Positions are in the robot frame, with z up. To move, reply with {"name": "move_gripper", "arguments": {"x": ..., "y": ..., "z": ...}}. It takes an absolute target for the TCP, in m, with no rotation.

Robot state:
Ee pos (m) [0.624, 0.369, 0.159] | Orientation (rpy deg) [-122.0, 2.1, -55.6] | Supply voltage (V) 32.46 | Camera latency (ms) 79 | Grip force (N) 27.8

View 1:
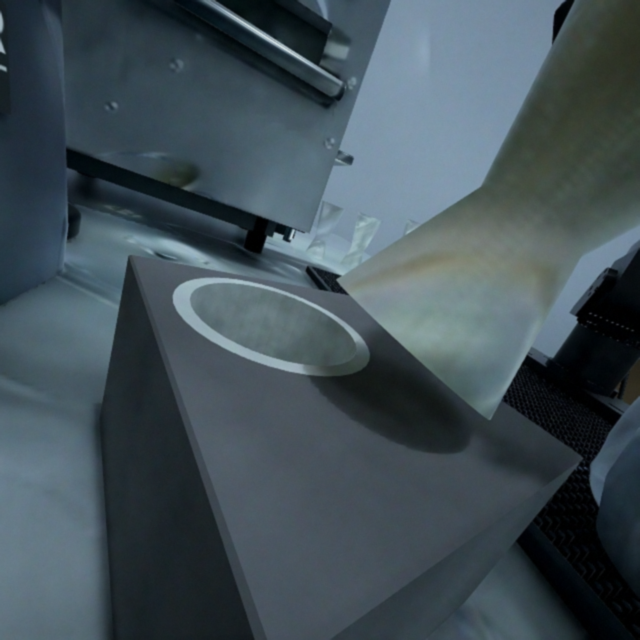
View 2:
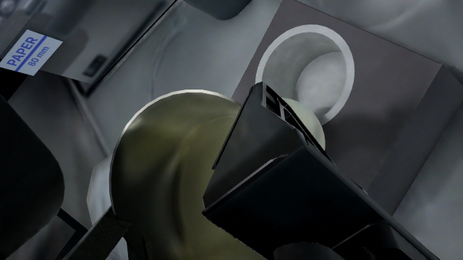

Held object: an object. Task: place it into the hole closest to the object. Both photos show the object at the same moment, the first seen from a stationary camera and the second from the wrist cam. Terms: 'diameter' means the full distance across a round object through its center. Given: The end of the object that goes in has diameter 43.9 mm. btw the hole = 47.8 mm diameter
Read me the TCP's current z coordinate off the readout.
0.159

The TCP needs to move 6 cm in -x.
{"name": "move_gripper", "arguments": {"x": 0.564, "y": 0.369, "z": 0.159}}

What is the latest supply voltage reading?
32.46 V
